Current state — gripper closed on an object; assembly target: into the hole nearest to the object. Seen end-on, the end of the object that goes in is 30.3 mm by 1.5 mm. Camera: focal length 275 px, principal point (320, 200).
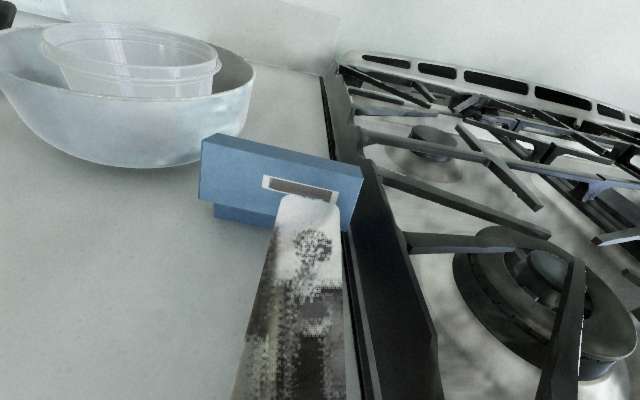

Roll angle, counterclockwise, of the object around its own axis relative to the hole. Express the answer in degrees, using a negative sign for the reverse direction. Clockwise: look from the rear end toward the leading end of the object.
1

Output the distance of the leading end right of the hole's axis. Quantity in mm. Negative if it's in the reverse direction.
6.7

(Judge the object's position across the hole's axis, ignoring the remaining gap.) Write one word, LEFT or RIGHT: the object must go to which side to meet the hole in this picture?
LEFT

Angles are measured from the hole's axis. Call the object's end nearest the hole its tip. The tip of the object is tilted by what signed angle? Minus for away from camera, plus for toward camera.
+15°

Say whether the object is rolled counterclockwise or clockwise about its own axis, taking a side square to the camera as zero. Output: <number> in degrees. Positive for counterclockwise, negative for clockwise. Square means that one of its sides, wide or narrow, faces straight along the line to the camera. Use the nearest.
-5
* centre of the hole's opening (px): (300, 190)
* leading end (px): (311, 198)
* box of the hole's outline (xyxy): [267, 177, 332, 202]
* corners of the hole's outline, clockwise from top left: (269, 177), (332, 191), (329, 202), (267, 188)
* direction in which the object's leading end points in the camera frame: [0.04, -0.62, 0.78]
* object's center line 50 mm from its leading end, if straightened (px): (303, 253)
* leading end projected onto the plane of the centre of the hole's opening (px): (312, 191)
